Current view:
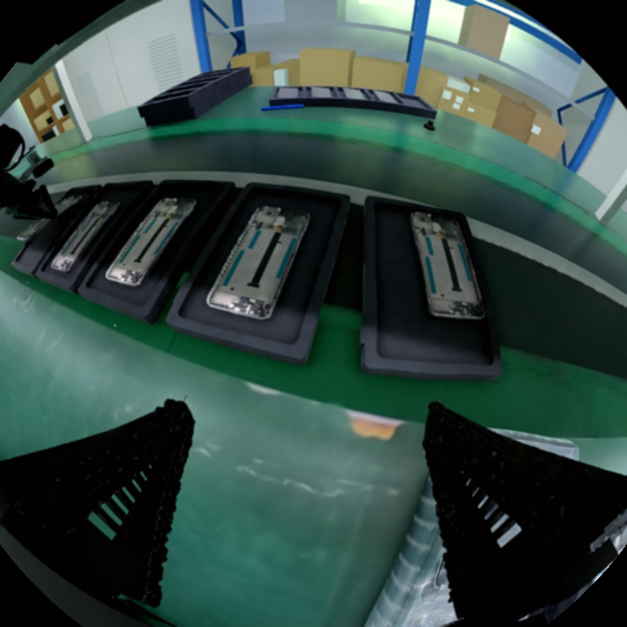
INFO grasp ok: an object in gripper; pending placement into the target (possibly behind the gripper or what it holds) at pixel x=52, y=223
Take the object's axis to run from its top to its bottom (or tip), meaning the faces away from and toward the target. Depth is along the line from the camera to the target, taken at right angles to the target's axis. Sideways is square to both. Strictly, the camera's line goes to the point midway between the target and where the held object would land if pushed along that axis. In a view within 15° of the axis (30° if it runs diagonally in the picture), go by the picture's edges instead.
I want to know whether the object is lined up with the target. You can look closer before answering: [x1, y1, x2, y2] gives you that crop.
[0, 130, 180, 310]
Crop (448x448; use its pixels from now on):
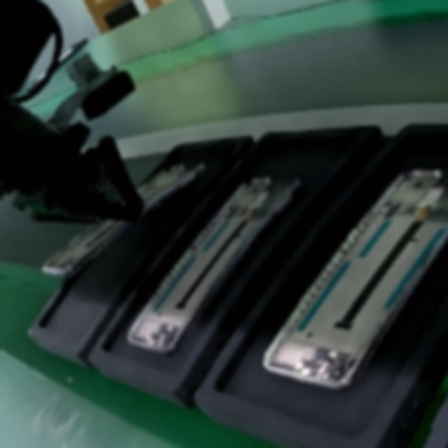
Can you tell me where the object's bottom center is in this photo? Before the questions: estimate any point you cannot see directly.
[123, 219]
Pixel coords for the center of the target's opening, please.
[129, 232]
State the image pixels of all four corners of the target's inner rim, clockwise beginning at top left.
[174, 150], [240, 142], [81, 342], [36, 326]
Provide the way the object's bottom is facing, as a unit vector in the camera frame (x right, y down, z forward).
[-0.07, 0.67, 0.74]
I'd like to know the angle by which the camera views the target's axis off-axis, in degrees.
71°
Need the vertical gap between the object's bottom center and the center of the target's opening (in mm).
21.9 mm
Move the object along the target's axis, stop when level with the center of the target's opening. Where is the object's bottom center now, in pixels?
[136, 235]
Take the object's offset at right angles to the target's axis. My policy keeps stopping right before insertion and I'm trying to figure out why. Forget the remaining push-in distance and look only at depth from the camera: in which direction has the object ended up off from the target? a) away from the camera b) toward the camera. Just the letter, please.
b
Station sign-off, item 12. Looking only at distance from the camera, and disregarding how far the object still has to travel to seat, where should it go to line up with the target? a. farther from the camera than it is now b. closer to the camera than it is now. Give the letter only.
a
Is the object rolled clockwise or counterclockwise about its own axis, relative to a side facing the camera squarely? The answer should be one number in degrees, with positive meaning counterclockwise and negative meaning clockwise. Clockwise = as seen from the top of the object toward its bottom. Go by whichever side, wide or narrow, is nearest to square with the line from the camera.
+22
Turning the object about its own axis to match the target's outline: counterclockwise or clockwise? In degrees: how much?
Clockwise, 1°
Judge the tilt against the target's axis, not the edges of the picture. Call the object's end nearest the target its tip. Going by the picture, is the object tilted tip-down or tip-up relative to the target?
tip-down
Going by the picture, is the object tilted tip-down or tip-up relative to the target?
tip-down
